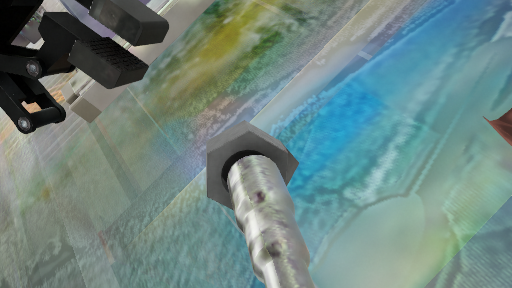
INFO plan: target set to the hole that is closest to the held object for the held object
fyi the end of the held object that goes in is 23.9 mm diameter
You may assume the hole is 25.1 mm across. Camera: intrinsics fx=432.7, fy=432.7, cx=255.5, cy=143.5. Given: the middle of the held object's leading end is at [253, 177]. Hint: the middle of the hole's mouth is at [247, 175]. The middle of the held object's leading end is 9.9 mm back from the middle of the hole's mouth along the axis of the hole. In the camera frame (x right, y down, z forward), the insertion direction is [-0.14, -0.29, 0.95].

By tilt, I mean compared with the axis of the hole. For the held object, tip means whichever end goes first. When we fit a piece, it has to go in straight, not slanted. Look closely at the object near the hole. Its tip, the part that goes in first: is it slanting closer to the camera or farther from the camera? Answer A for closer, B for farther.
A
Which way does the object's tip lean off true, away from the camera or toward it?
Toward
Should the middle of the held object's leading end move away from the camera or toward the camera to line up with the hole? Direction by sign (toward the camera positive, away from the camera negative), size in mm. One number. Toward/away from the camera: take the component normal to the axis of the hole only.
-2.0
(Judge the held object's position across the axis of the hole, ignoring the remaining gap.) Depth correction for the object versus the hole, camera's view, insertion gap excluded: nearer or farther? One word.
farther
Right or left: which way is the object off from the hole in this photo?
It's off to the right.
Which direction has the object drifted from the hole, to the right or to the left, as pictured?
It has drifted to the right.
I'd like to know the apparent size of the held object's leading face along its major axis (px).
53 px
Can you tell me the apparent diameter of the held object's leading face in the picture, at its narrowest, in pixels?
44 px
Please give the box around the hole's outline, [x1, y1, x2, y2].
[221, 150, 273, 199]
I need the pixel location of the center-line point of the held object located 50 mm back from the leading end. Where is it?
[277, 251]
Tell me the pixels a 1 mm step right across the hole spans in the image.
2.1
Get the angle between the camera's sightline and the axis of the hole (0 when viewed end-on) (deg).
22°
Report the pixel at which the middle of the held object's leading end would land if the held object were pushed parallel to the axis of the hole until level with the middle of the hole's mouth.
[250, 170]
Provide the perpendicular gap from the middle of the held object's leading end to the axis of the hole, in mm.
2.9 mm
